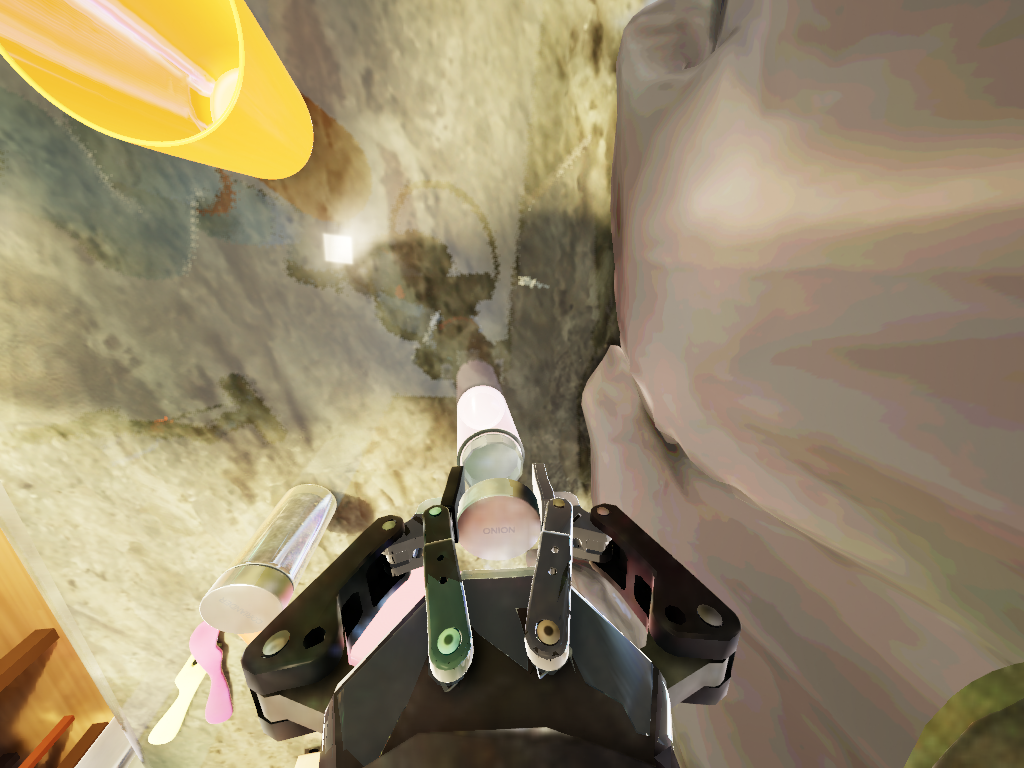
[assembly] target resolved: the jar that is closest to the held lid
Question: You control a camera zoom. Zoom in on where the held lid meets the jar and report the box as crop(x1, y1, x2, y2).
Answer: crop(430, 370, 600, 540)
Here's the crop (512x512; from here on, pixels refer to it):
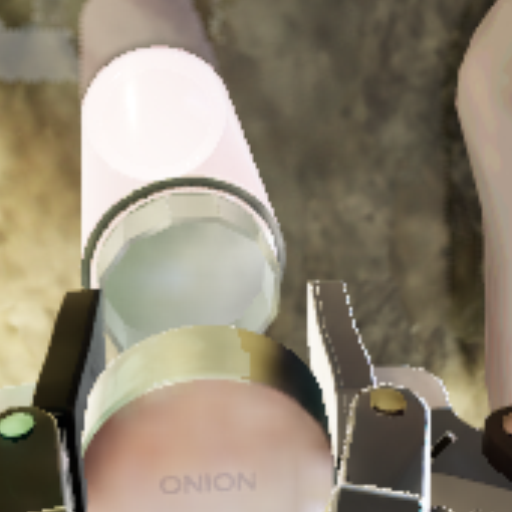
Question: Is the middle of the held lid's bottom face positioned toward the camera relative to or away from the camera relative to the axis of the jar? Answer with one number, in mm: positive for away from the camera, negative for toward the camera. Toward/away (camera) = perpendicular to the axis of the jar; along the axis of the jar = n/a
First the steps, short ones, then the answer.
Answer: Leading end at [206, 424], jar at [190, 297]
Gap along the axis ≈ 24.0 mm
Pushed straight on, it lands at [191, 337]
Its miss has a component of 39.5 px away from the camera
Scale that way ≈ 4.09 px/mm
Offset = 39.5 / 4.09 = 9.7 mm
So: +9.7
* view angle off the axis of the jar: 36°
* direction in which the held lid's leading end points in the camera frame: [-0.05, -0.35, 0.94]
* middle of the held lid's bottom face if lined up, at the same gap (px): [206, 379]
